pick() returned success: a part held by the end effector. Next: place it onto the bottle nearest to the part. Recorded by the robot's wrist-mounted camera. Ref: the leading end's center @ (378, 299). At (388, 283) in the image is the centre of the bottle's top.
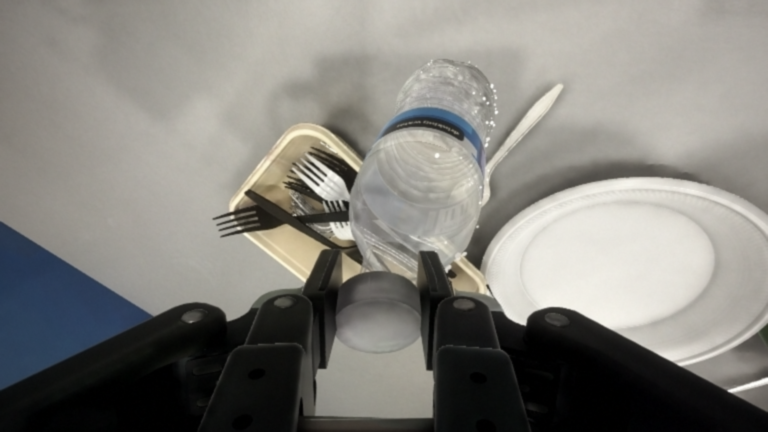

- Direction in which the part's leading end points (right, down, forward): [-0.01, -0.62, 0.79]

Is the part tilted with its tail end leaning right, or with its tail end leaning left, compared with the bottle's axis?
Right

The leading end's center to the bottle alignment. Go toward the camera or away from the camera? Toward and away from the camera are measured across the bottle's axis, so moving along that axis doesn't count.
Away

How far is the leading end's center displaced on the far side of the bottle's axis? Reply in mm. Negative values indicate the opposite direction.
-1.5
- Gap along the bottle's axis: 9.8 mm
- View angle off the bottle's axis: 48 deg

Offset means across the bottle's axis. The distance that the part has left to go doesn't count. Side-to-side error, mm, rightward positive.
-1.5 mm

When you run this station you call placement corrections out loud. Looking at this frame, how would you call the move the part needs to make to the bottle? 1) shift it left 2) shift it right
2
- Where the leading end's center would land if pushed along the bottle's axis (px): (385, 279)
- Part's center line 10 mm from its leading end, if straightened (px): (370, 322)

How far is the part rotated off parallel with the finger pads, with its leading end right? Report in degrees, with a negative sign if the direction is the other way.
-1
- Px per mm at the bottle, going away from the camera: 1.8
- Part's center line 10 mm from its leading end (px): (378, 323)
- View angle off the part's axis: 51 deg
